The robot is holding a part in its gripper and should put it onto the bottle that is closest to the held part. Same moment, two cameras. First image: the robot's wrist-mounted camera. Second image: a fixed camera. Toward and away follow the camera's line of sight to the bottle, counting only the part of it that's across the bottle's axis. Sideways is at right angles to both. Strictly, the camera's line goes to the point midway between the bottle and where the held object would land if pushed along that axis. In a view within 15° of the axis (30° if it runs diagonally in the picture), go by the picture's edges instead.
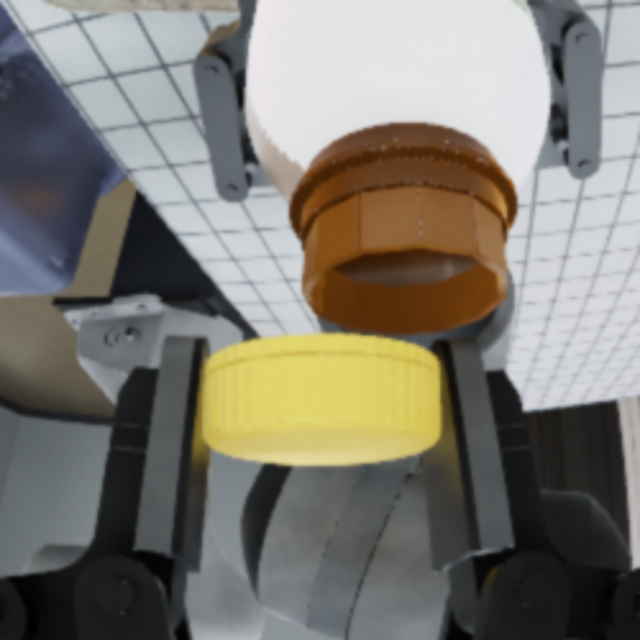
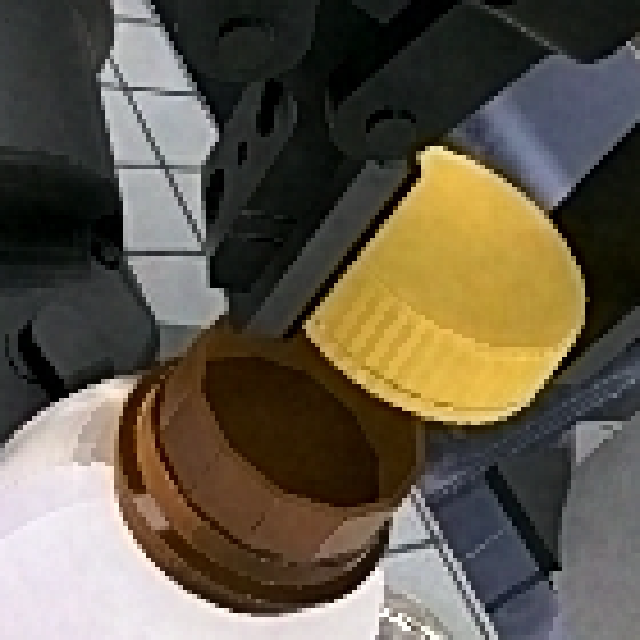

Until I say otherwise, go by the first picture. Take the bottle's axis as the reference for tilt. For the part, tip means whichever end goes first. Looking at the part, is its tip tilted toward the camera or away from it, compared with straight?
toward
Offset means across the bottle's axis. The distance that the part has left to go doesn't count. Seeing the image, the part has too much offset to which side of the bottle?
The left
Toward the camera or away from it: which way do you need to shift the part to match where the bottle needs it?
Toward
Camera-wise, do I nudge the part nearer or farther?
nearer
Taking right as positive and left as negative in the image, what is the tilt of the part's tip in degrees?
-3°
